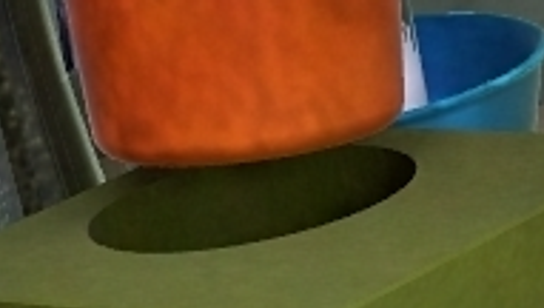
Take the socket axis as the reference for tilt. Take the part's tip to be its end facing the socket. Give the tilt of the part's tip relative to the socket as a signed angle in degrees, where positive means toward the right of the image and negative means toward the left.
-4°
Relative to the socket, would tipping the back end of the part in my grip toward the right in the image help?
No
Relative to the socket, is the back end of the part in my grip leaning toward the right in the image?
Yes
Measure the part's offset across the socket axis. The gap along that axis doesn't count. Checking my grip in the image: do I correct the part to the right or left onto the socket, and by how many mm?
Left, 2.4 mm
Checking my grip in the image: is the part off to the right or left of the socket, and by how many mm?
Right, 2.4 mm
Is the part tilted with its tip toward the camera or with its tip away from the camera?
It's tilted 5° with its tip toward the camera.
